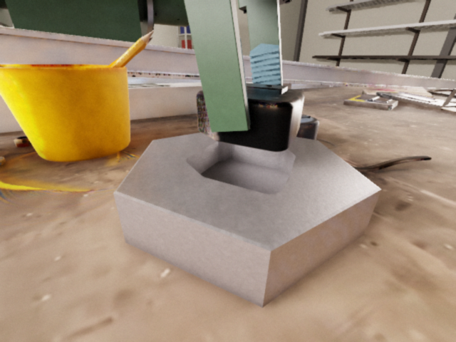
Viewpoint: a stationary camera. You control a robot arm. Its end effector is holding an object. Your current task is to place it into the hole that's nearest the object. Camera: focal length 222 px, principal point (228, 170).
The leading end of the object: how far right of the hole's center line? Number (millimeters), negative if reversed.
4
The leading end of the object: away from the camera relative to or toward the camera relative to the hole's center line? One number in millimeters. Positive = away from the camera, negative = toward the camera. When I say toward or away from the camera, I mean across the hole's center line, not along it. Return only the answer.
19
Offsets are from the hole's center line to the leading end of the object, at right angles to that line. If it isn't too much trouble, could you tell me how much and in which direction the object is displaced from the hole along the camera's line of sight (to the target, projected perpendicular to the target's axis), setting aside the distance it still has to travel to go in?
19 mm away from the camera
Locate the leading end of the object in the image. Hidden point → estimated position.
(250, 131)
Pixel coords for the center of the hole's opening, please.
(243, 158)
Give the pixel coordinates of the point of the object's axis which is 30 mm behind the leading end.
(253, 89)
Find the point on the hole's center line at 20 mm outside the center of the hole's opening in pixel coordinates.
(244, 132)
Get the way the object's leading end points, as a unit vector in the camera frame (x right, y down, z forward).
[-0.01, 0.89, 0.45]
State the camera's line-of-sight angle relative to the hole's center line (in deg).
67°
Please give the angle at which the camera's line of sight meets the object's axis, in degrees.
74°
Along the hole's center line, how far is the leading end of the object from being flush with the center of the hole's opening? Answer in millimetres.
15 mm
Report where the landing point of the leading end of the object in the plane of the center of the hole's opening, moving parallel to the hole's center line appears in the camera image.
(249, 149)
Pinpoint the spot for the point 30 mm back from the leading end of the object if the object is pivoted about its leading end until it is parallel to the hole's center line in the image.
(253, 89)
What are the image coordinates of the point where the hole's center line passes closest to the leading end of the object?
(244, 138)
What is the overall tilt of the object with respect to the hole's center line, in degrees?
0°
